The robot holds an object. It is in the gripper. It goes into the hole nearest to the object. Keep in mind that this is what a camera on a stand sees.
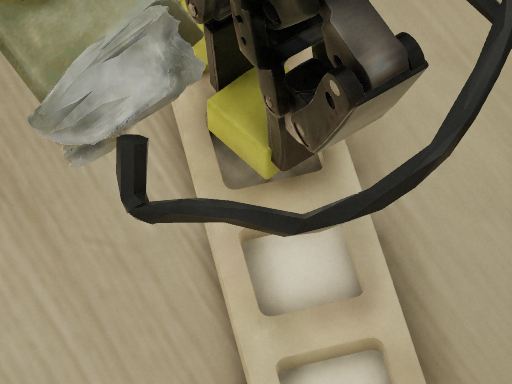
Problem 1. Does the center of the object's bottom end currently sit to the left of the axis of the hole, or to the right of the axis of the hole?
right
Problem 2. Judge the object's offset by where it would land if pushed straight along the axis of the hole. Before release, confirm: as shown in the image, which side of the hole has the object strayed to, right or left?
Right
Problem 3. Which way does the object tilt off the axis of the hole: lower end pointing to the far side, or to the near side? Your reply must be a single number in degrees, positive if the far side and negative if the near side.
-3
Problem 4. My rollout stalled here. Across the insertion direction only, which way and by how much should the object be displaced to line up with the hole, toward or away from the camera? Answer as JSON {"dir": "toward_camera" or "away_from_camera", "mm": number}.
{"dir": "toward_camera", "mm": 0.9}
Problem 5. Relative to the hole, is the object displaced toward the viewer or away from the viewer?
Away from the viewer
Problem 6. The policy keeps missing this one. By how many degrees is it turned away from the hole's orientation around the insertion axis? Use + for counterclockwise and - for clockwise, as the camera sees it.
29°
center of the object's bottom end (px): x=268, y=131
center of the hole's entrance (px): x=264, y=138
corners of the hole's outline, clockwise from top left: x=202, y=109, x=301, y=87, x=327, y=168, x=226, y=191
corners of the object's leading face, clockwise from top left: x=206, y=129, x=270, y=82, x=331, y=133, x=266, y=182
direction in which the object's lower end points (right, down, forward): [0.00, 0.57, 0.82]
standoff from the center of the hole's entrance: 3.2 mm
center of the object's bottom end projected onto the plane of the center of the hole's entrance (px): x=269, y=136
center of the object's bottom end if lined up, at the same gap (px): x=264, y=133
